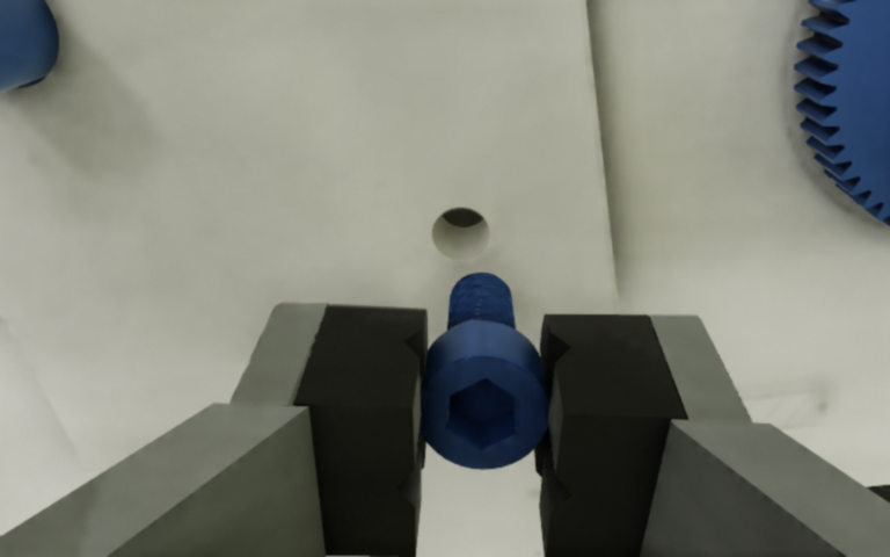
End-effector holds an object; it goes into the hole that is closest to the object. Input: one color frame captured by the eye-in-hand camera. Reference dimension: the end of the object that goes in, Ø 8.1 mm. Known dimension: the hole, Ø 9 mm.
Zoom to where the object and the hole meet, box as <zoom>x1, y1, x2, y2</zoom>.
<zoom>270, 140, 590, 460</zoom>
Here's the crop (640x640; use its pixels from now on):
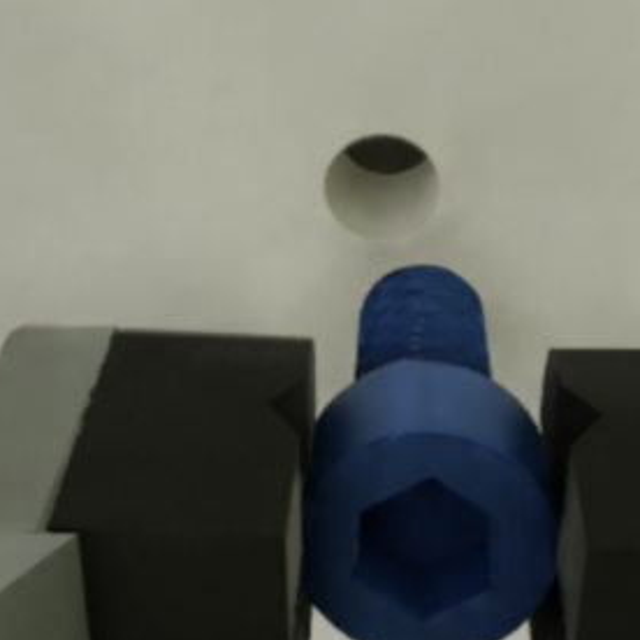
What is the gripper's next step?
Swing the object's back end 6° away from the camera, pivoting on its leading end. Shift the object 3 mm left. Then push it straight in.
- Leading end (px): (421, 318)
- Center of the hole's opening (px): (382, 189)
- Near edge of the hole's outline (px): (384, 136)
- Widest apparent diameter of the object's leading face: 124 px
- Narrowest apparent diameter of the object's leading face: 113 px
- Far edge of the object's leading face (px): (418, 375)
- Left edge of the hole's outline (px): (325, 187)
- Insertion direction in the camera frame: [0.05, -0.46, 0.89]
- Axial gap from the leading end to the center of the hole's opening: 21 mm
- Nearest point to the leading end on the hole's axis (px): (371, 319)
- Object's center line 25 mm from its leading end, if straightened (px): (417, 563)
